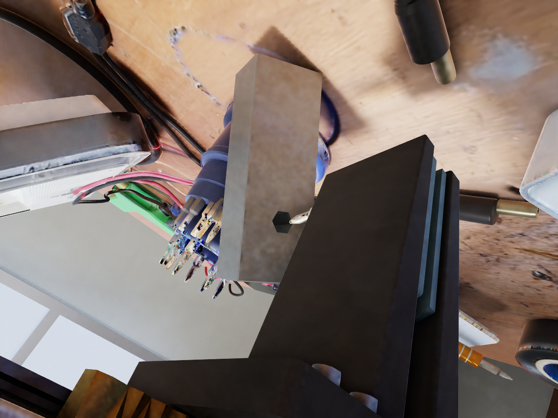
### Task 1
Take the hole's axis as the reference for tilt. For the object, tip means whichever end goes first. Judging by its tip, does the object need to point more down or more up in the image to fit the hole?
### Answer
up
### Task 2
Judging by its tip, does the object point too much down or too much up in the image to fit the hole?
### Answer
down
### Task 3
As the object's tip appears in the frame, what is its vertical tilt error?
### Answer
Tip tilted down
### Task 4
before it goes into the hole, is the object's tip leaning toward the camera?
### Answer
yes
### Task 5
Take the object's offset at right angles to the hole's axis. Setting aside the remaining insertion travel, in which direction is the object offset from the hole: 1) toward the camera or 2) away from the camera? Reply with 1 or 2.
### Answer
2
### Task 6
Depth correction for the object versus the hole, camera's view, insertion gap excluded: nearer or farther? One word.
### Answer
nearer
